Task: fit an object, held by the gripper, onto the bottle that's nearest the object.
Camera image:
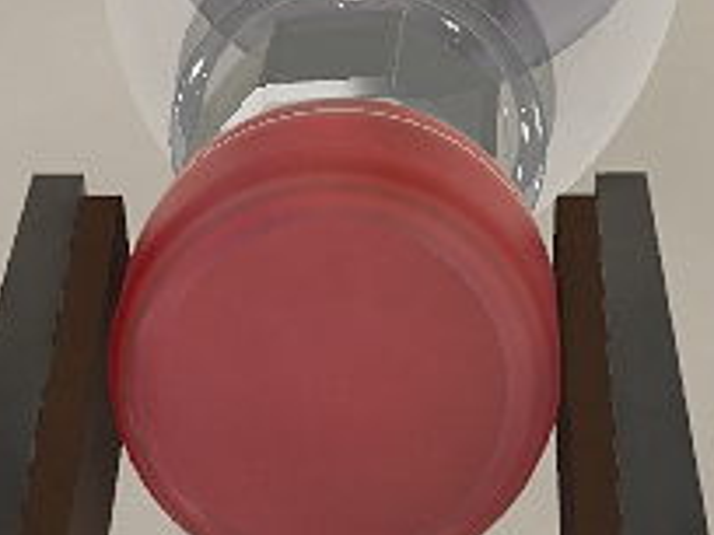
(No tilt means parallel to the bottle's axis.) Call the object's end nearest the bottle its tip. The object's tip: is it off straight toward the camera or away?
Away, by 9°.
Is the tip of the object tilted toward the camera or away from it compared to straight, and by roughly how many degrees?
Away from the camera, 9°
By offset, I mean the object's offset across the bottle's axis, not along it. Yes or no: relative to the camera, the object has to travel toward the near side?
Yes
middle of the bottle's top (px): x=344, y=229
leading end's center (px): x=343, y=297
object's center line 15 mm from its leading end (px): x=334, y=372
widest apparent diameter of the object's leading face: 415 px
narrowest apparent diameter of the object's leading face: 396 px
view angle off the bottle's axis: 27 degrees
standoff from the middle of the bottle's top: 4.6 mm
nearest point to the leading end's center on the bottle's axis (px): x=339, y=257
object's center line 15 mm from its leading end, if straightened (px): x=327, y=401
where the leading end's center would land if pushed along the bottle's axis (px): x=348, y=268
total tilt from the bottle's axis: 9 degrees
